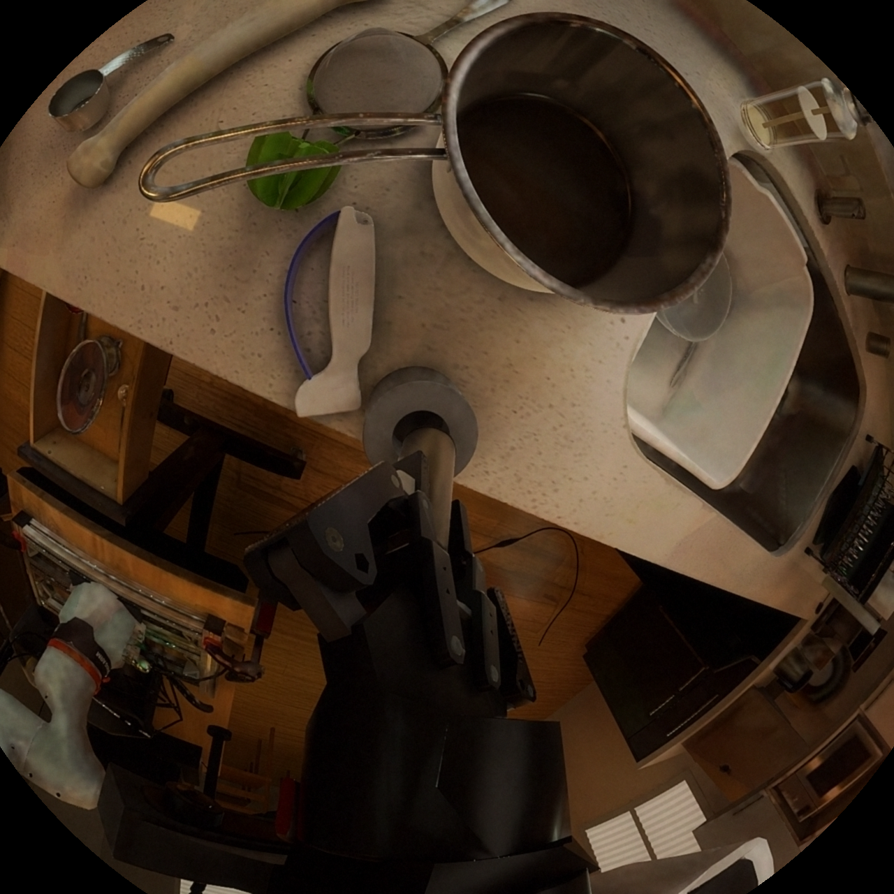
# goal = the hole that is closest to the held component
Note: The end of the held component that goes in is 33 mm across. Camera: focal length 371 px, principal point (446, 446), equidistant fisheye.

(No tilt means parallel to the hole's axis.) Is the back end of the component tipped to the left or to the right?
left

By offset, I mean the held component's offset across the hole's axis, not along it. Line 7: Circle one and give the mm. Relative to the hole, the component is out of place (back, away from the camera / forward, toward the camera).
Back, away from the camera, 3.0 mm

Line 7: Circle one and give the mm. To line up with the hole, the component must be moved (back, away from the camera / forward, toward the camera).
Forward, toward the camera, 3.0 mm

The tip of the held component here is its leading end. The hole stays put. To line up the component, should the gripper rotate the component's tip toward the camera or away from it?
Rotate the tip 9° away from the camera.

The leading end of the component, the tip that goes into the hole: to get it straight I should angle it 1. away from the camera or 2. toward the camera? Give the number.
1

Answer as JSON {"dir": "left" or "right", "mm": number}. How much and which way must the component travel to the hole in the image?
{"dir": "left", "mm": 2.8}

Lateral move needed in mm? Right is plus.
-2.8 mm
